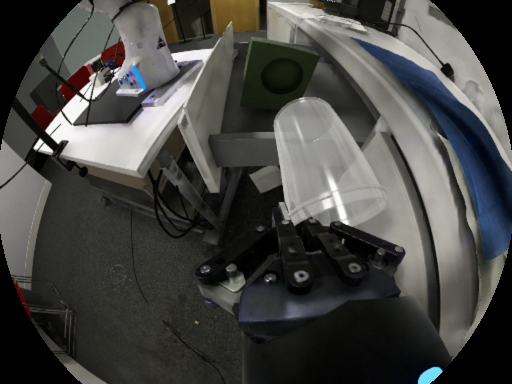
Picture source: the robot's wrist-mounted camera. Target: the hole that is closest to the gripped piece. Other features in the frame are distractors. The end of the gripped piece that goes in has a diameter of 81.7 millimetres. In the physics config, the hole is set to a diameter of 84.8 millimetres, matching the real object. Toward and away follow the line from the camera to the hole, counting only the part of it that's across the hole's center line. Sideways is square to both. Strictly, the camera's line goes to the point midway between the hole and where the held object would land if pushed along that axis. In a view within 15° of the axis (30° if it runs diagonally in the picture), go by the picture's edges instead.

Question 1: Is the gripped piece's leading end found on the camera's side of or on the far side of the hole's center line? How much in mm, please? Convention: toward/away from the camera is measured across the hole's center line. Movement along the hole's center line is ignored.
Hard to tell from this view: somewhere between 25.0 mm to the camera's side and 15.0 mm to the camera's side. A closer look or another angle would help.
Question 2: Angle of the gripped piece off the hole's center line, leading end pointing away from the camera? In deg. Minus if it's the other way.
0
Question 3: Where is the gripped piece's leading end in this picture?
(304, 122)
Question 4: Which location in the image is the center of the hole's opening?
(282, 76)
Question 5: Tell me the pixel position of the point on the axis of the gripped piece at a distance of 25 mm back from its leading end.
(310, 136)
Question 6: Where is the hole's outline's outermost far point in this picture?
(290, 92)
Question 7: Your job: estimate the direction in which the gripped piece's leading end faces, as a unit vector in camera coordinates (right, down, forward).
[-0.11, -0.88, 0.46]
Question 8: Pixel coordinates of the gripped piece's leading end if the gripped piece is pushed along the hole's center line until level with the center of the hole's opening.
(279, 70)
